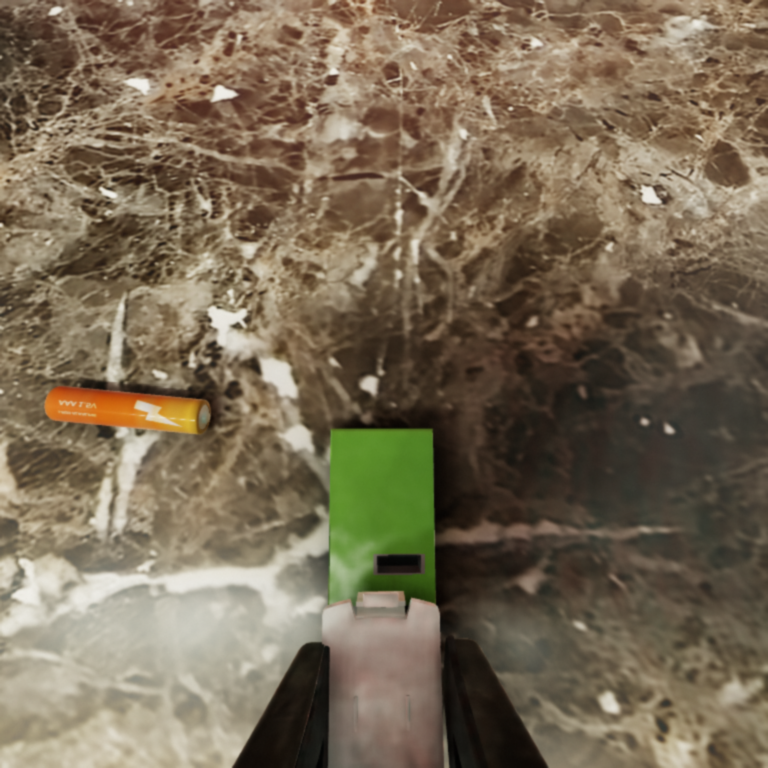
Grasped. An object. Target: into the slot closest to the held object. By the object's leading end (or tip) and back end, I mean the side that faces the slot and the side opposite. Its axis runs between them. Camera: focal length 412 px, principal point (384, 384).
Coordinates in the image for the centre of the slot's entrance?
(399, 564)

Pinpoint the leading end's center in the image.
(380, 594)

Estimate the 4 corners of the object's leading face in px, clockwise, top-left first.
(358, 590), (403, 589), (403, 598), (358, 599)

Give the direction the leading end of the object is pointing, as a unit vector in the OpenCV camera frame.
[-0.01, 0.14, 0.99]

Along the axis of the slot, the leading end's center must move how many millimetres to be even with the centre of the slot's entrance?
11.0 mm

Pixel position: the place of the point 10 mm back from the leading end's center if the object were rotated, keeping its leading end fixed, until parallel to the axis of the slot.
(382, 612)

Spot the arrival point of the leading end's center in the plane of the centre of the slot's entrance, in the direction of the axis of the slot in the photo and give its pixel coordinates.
(379, 578)

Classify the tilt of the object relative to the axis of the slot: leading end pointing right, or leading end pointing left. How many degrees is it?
1° right

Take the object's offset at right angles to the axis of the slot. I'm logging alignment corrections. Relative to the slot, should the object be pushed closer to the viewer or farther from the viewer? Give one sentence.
It should be pushed closer to the viewer.

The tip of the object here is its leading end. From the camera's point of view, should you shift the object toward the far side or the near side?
The near side

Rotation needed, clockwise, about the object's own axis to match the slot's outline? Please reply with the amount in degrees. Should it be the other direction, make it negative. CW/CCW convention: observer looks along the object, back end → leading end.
1

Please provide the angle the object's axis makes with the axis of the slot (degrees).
1
